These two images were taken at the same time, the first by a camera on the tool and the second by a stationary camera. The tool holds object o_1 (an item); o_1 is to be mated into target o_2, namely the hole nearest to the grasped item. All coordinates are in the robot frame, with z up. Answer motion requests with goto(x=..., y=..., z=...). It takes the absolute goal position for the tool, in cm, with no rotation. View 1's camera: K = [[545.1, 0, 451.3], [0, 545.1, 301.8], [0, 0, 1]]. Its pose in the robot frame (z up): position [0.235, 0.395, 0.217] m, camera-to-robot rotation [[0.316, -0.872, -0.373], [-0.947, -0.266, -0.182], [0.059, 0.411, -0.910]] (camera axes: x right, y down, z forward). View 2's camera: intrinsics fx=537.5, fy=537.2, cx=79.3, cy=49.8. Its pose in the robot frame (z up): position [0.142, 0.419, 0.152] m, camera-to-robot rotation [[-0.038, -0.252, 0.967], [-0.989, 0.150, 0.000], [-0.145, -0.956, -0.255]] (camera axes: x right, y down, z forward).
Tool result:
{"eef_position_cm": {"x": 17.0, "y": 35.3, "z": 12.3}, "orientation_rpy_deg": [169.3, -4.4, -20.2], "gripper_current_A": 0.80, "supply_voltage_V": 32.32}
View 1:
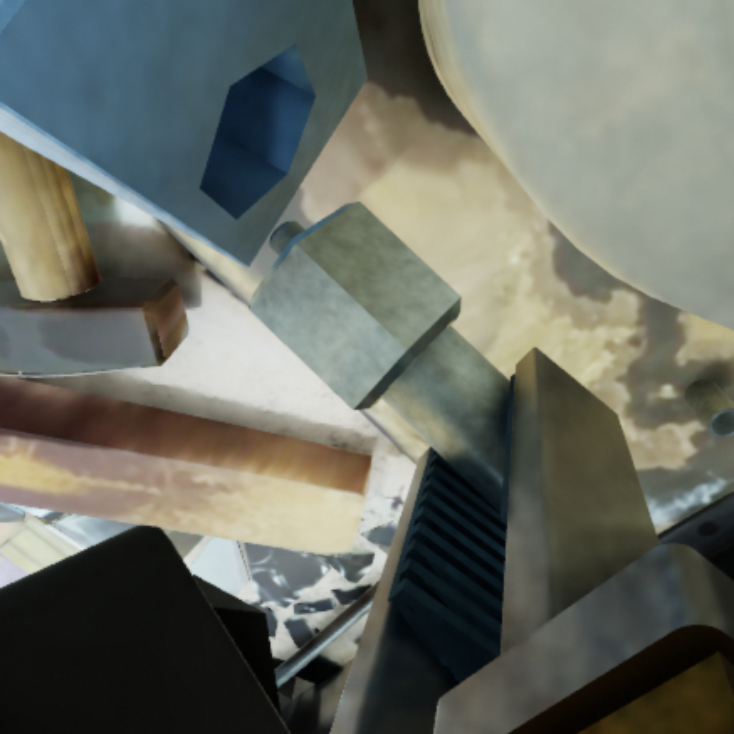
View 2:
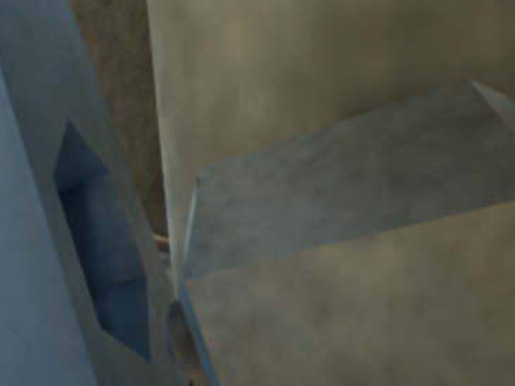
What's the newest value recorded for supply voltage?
32.32 V
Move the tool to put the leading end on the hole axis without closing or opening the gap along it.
goto(x=18.8, y=35.2, z=12.8)
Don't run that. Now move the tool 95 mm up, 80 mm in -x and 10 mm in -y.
goto(x=9.0, y=34.3, z=21.8)
